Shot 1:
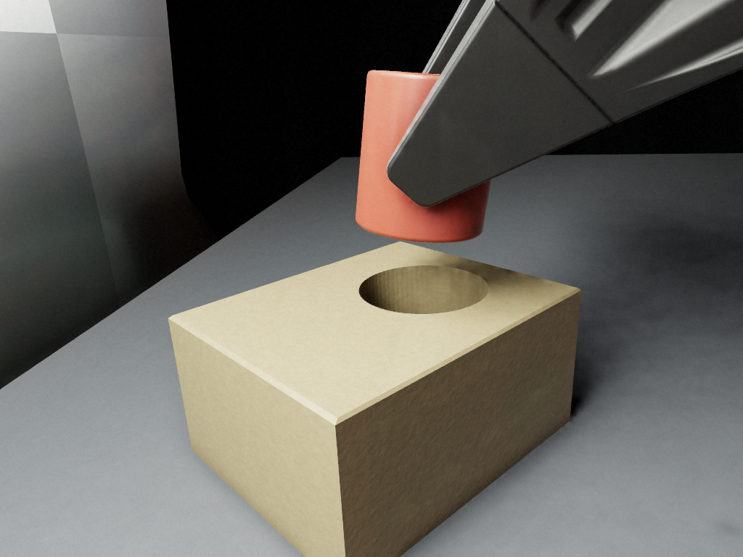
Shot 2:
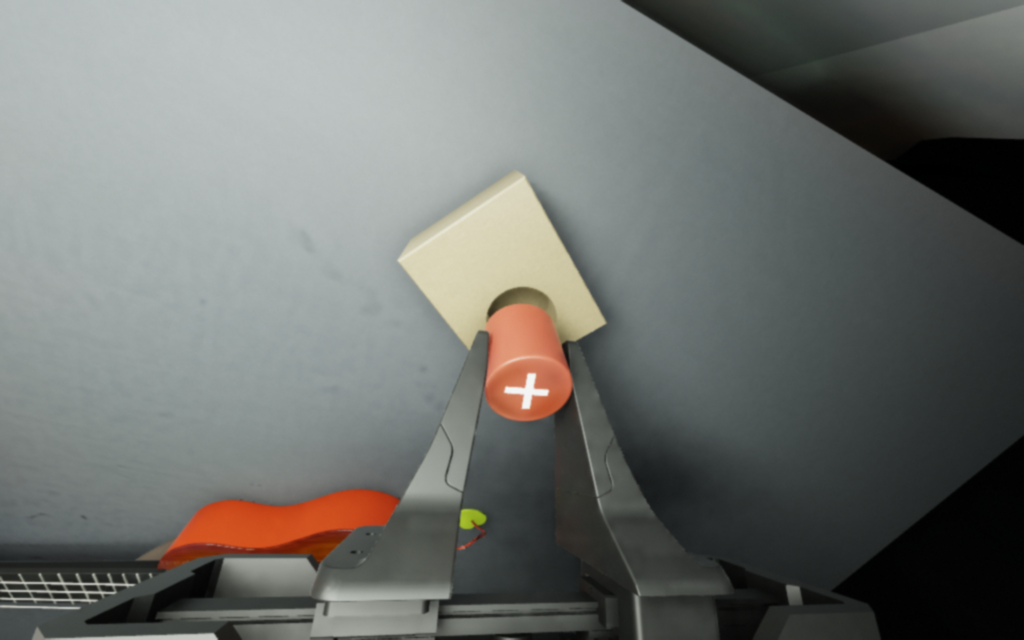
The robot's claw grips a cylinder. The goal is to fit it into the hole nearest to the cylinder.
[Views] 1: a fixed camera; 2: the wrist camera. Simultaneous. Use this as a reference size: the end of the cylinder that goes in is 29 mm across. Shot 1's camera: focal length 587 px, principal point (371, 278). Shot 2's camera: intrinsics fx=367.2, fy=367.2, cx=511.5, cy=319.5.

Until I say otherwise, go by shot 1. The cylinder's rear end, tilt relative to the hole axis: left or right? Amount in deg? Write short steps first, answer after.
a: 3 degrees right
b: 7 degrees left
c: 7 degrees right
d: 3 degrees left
Leading end at (418, 226)
30 mm back along its center line: (433, 86)
If it were straight, that would be at (416, 86)
The difference has a component of 16.8 px right
At about 4.86 px/mm, that's 16.8 / 4.86 = 3.5 mm
Its rear end leans asin(3.5 / 30) = 7° that way, so its leading end points left
Final answer: c
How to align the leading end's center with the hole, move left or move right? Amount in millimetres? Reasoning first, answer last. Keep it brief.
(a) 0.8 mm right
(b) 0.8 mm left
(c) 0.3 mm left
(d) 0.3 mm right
Leading end at (418, 226), hole at (423, 287)
Gap along the axis ≈ 15.8 mm
Pushed straight in, it lands at (419, 292)
Its miss has a component of 3.5 px left
Scale that way ≈ 4.26 px/mm
Offset = 3.5 / 4.26 = 0.8 mm
Final answer: a
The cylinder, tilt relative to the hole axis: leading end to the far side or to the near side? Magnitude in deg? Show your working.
If it were straight, the cylinder would be seen about 74° from end-on
It's seen about 77° from end-on
Its rear end leans 77 - 74 = 3° to the far side, so its leading end points to the near side
Final answer: near side, 3 degrees
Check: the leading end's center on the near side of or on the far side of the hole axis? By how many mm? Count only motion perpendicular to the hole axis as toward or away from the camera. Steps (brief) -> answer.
Shot 1: leading end at (418, 226), hole at (423, 287)
Shot 2: leading end at (519, 333), hole at (521, 320)
Let g be the gap along the axis, d the offset away from shot 1's camera, and s the offset to the right in shot 1
s ≈ -0.8 mm
In shot 1 it looks 13.5 mm out along the axis: 0.93 g + 0.37 d = 13.5
In shot 2 it looks -2.2 mm across the axis (right is positive): 0.87 d - 0.5 s = -2.2
Solving: g = 15.7 mm, d = -3.0 mm
Final answer: near side, 3.0 mm
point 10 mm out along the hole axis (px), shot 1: (422, 247)
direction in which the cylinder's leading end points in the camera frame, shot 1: [-0.07, 0.94, 0.32]
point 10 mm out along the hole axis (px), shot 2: (524, 330)
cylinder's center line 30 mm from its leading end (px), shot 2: (530, 386)
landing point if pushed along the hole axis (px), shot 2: (515, 317)
